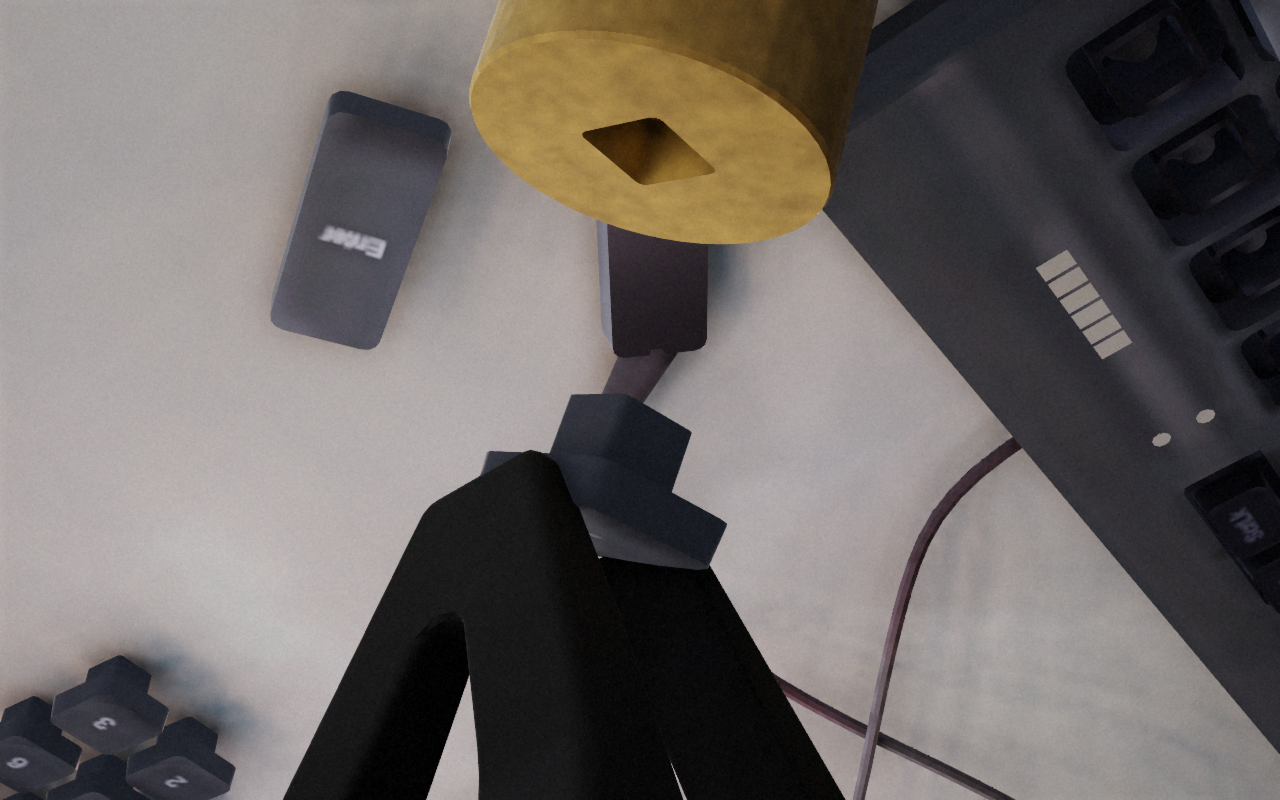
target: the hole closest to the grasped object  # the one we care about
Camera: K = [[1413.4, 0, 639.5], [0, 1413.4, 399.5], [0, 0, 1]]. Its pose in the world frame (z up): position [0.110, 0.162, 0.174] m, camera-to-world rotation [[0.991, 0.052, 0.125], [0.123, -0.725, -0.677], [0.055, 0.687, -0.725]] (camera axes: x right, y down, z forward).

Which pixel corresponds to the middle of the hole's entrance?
(648, 152)

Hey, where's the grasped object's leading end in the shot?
(630, 414)

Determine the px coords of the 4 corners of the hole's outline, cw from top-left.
(578, 132), (656, 115), (719, 172), (641, 186)

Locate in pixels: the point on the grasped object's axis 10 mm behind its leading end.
(594, 518)

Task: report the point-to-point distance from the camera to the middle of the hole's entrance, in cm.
13.3 cm

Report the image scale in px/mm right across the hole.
10.8

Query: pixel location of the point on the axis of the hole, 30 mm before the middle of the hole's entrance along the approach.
(562, 450)

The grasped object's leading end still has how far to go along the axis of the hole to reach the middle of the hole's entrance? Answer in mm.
24 mm

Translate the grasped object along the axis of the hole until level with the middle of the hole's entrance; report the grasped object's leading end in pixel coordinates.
(694, 183)

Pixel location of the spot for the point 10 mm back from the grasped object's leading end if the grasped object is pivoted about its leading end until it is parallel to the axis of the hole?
(602, 518)

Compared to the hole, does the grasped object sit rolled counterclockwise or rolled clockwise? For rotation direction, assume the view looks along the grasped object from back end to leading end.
counterclockwise

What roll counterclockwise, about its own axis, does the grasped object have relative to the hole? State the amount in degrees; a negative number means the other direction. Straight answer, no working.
8.4

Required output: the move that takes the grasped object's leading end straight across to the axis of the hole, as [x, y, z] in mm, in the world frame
[-4.8, 3.3, 0.4]

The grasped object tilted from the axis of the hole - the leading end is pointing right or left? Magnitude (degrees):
right, 3.8°

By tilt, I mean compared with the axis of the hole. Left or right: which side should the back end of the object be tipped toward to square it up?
Right

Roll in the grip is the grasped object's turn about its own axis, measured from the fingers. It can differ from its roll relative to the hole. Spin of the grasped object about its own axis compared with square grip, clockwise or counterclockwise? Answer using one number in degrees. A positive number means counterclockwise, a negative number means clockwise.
2.5

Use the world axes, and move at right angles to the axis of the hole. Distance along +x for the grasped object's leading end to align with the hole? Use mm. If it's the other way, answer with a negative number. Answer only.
-5

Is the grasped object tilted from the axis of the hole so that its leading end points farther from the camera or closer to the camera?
closer

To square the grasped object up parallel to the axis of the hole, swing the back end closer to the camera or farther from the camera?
closer

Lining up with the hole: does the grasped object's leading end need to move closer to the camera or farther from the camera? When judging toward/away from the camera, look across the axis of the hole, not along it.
closer

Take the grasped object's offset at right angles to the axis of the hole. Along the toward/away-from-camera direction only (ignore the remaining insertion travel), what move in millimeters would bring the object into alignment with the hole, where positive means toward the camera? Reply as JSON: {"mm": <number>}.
{"mm": 3}

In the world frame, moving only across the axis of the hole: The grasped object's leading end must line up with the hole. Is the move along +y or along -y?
+y

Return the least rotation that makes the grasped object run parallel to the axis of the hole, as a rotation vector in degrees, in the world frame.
[-4, 4, 1]

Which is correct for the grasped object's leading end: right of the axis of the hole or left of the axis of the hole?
right

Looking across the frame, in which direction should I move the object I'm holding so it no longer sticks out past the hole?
To the left.

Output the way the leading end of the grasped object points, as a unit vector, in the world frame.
[0.30, 0.52, -0.80]
